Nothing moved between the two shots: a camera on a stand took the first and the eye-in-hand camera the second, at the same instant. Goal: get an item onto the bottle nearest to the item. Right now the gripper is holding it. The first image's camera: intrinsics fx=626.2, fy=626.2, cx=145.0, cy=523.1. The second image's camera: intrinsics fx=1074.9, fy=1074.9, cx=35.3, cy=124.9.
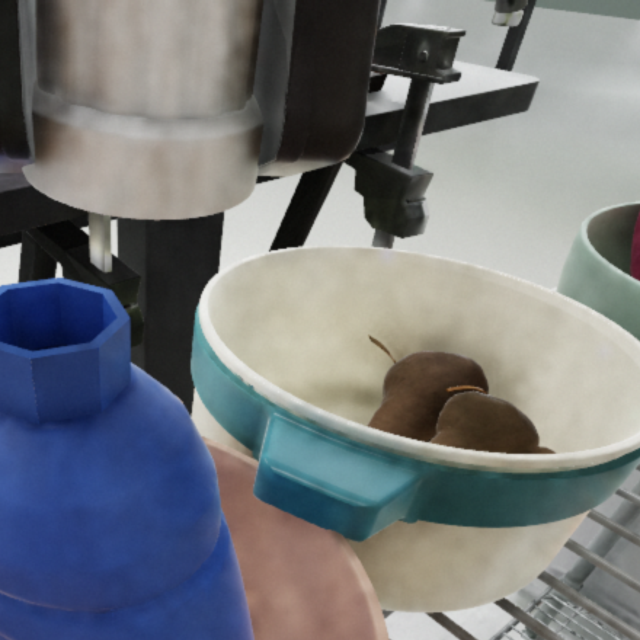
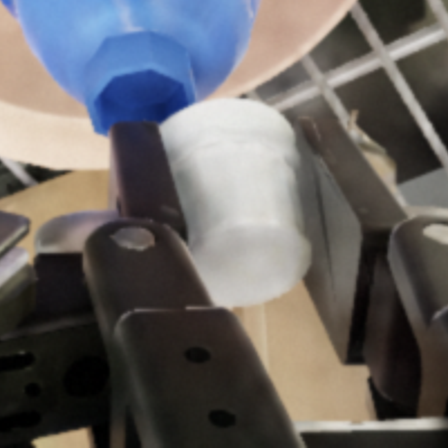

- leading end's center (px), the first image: (139, 174)
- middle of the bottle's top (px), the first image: (46, 313)
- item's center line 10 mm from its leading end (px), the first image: (146, 58)
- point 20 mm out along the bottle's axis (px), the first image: (24, 115)
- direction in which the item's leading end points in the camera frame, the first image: [-0.07, 0.68, 0.73]
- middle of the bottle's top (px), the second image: (142, 106)
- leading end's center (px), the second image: (217, 153)
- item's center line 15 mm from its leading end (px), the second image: (234, 225)
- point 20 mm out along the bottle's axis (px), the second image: (149, 191)
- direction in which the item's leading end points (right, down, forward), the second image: [-0.05, -0.70, 0.72]
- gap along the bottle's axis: 14.0 mm
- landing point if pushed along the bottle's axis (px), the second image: (208, 94)
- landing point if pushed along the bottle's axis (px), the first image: (139, 300)
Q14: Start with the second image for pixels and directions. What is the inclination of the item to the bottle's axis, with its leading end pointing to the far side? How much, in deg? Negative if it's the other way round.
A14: -1
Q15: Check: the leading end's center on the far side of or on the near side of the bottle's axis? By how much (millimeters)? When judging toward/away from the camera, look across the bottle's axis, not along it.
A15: 0.8 mm to the near side
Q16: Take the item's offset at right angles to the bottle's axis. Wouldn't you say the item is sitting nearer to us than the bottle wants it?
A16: Yes
